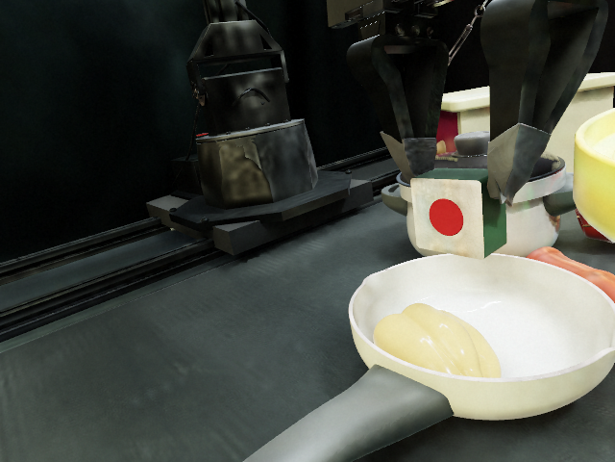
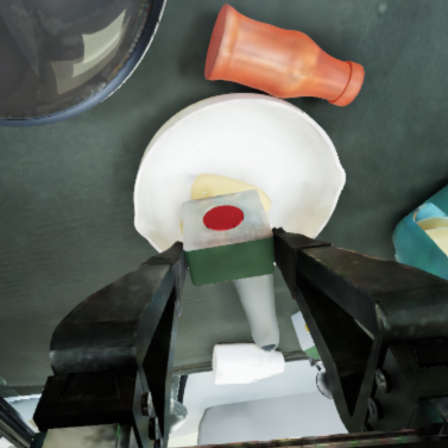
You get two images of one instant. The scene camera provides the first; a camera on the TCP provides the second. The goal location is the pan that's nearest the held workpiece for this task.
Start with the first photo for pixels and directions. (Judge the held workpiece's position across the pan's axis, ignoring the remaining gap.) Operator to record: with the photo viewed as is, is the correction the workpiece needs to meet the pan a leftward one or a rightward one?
Rightward
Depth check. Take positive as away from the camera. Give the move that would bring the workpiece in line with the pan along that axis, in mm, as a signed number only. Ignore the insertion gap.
-15
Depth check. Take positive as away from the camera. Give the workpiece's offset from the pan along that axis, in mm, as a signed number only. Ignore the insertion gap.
+15
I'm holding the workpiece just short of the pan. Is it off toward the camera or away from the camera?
It's off away from the camera.
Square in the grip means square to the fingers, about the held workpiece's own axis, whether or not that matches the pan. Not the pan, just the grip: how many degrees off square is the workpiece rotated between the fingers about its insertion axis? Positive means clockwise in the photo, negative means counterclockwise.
-4°
